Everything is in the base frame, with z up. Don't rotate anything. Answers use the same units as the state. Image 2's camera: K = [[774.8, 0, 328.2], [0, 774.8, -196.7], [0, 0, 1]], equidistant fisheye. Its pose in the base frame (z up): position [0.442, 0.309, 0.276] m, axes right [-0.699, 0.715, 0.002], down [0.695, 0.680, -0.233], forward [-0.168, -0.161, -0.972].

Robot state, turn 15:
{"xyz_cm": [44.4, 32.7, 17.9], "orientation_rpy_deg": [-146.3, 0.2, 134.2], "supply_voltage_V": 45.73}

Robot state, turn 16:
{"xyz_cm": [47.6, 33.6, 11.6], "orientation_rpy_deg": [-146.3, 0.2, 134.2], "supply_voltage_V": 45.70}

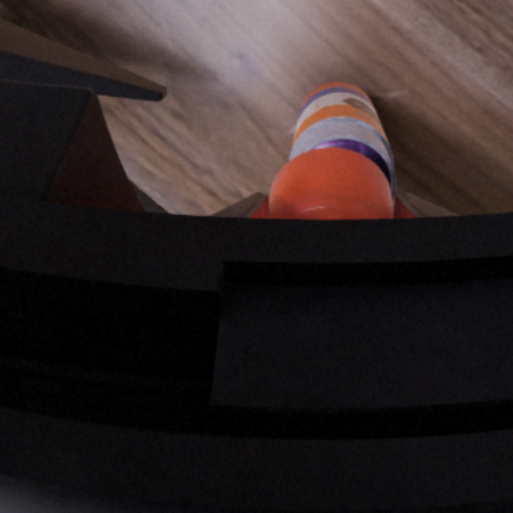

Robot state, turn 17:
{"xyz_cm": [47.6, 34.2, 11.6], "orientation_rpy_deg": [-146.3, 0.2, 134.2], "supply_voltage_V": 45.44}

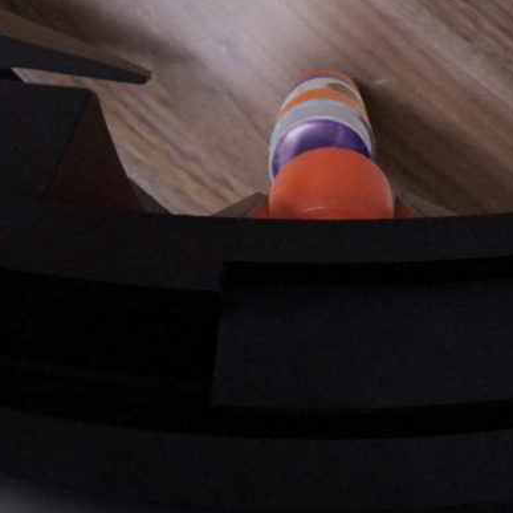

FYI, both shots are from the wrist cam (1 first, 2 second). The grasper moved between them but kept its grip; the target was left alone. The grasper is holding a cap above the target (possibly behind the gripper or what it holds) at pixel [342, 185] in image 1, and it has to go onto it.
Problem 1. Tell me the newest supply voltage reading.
45.44 V
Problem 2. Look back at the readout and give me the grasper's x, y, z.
[47.6, 34.2, 11.6]
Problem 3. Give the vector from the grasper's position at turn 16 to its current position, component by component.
[0.0, 0.6, 0.0]
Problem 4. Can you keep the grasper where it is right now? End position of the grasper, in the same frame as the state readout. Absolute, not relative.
[47.6, 34.2, 11.6]
